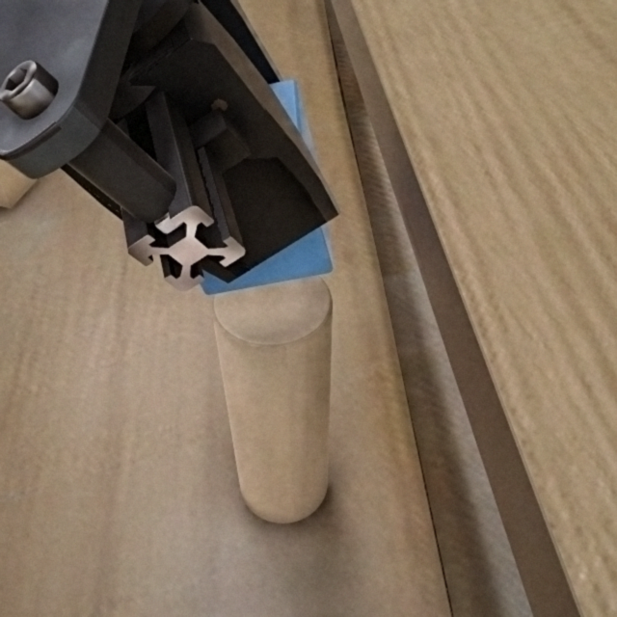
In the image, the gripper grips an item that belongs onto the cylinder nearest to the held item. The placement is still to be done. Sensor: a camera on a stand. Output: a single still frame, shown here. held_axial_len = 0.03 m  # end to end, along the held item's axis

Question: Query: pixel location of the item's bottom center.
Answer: (267, 237)
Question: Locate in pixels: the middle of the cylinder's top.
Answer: (271, 299)
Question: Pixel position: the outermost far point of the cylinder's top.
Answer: (269, 258)
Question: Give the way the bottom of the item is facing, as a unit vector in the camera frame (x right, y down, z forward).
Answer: [0.21, 0.56, 0.80]
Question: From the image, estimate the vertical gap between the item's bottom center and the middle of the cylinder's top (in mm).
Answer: 19.6
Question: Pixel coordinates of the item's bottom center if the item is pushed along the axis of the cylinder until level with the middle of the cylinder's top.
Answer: (271, 298)
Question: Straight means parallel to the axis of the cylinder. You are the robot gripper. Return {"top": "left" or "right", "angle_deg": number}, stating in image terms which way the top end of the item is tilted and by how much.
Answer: {"top": "left", "angle_deg": 12}
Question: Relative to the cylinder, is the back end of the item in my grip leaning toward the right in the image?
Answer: No
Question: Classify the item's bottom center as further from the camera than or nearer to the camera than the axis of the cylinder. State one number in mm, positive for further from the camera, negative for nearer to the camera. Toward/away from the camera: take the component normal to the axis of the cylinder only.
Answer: 0.5
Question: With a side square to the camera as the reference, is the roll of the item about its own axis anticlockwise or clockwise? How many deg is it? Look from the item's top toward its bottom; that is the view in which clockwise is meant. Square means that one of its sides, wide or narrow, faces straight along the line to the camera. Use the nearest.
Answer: 14 degrees clockwise
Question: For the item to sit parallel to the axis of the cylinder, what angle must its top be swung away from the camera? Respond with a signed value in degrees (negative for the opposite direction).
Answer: 7
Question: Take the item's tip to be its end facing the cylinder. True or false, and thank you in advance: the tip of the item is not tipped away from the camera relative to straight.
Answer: False
